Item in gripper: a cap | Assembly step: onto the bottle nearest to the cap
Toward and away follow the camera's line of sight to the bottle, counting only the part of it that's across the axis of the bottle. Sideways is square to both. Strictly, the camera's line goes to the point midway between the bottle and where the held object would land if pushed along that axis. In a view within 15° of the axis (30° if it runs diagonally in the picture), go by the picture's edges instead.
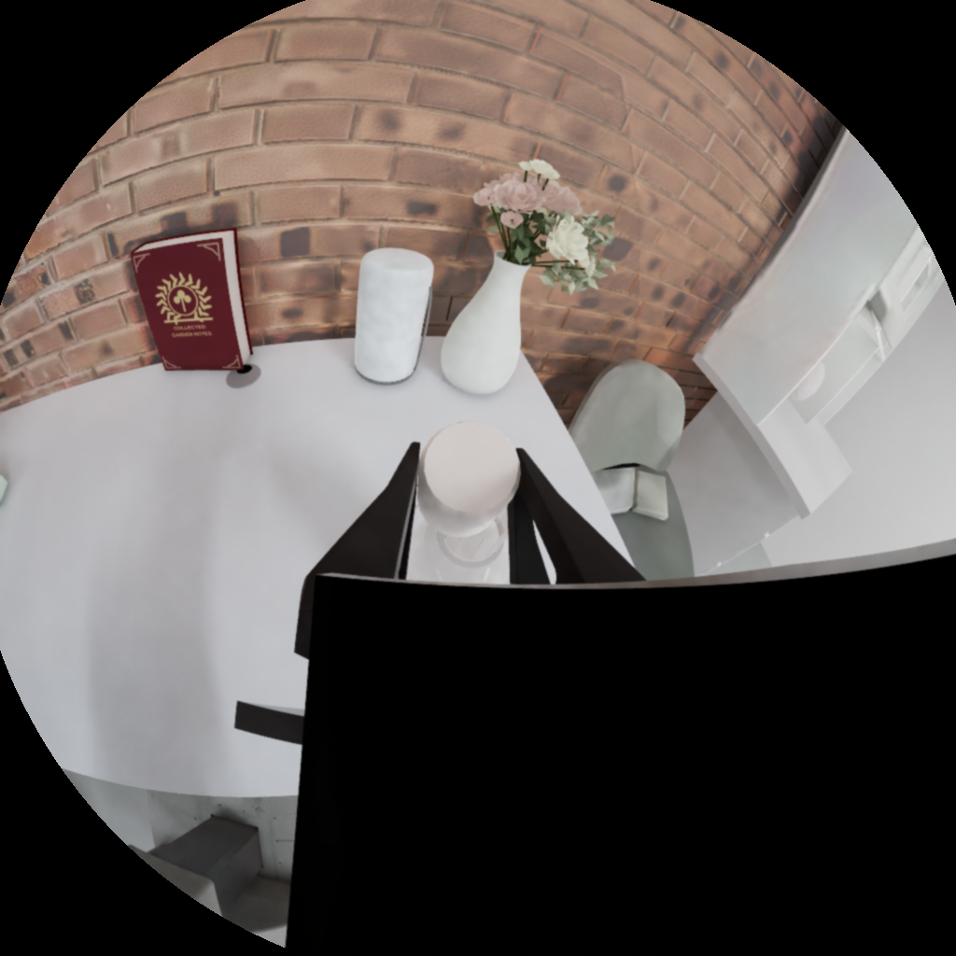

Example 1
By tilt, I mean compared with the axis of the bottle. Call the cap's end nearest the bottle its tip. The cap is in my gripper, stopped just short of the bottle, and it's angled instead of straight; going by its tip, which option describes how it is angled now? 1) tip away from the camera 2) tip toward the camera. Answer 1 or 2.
1

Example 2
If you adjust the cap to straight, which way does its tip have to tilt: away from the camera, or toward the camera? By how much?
Toward the camera, 14 degrees

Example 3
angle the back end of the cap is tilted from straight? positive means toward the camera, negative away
+14°

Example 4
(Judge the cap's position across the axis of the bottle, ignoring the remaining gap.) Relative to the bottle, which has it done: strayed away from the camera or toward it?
toward

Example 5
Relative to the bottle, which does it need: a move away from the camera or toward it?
away

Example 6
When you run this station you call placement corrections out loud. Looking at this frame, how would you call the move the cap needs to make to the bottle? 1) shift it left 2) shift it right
2

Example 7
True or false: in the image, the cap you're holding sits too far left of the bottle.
True
